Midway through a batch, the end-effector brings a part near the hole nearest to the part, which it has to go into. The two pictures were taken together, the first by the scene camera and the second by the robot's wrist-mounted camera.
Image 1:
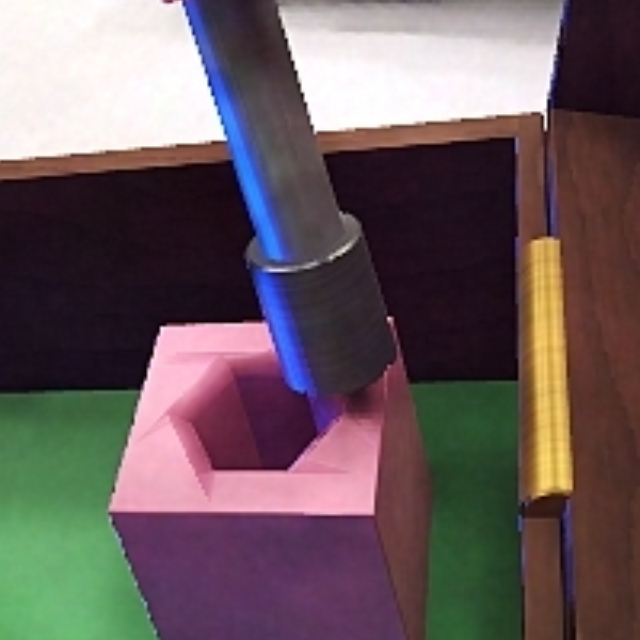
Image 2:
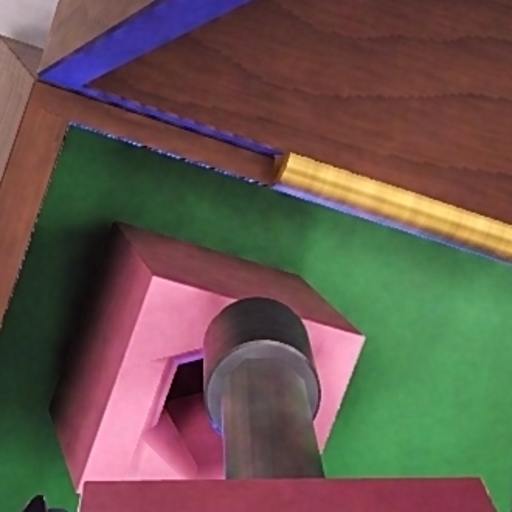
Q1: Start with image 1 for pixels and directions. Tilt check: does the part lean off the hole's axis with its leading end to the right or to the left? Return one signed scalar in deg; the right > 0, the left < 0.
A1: 1
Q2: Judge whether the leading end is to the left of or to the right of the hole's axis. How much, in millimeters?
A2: right, 9.5 mm
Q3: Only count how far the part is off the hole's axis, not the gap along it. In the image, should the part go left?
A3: Yes
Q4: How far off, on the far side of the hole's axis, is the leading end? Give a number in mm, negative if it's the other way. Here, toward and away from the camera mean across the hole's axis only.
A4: -2.2
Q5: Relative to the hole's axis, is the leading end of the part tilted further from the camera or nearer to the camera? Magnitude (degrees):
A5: nearer, 12 degrees
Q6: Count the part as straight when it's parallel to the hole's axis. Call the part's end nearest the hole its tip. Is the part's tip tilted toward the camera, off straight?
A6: Yes.
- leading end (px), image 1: [340, 363]
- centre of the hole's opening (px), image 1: [254, 409]
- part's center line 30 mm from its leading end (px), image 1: [254, 86]
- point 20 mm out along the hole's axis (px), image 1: [207, 257]
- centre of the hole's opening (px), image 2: [223, 415]
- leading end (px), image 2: [256, 347]
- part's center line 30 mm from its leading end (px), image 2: [272, 467]
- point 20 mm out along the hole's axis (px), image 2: [272, 489]
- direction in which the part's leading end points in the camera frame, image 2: [-0.04, -0.26, 0.97]
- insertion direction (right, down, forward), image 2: [-0.26, -0.23, 0.94]
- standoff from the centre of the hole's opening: 4.9 mm
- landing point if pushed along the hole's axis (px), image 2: [244, 332]
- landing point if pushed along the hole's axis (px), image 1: [350, 400]
